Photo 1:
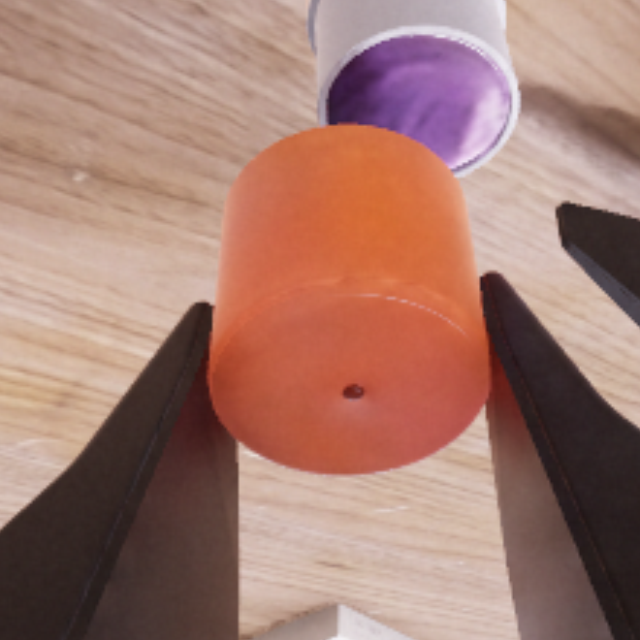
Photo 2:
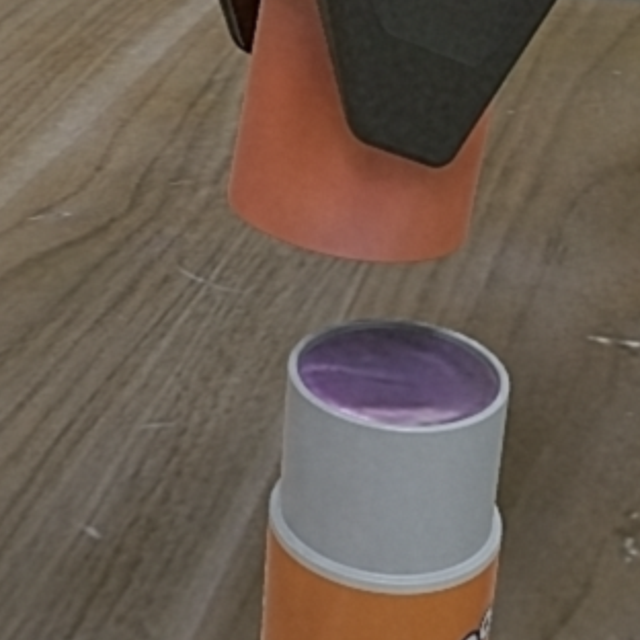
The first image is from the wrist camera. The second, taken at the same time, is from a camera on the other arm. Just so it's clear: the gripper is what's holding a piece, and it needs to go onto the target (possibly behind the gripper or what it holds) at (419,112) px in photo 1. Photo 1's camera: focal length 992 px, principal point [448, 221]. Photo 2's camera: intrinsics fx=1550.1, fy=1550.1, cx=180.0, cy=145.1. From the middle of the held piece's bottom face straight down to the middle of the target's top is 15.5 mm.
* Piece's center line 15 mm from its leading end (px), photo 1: [350, 319]
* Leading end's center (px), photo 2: [346, 212]
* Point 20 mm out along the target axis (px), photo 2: [413, 206]
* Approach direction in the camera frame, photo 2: [-0.03, 0.93, 0.38]
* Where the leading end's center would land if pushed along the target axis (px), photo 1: [342, 137]
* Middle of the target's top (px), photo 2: [398, 369]
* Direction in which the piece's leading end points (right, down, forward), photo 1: [-0.10, -0.62, 0.78]
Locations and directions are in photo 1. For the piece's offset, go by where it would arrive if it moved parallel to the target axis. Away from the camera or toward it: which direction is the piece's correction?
Toward the camera.
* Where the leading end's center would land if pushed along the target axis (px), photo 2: [337, 333]
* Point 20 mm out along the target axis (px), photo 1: [435, 229]
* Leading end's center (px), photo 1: [347, 226]
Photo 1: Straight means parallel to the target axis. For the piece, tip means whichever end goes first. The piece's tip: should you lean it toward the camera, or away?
toward
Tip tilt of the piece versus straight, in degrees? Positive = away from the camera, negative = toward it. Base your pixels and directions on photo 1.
+6°
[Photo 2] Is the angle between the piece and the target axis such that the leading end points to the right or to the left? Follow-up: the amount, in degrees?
6° left
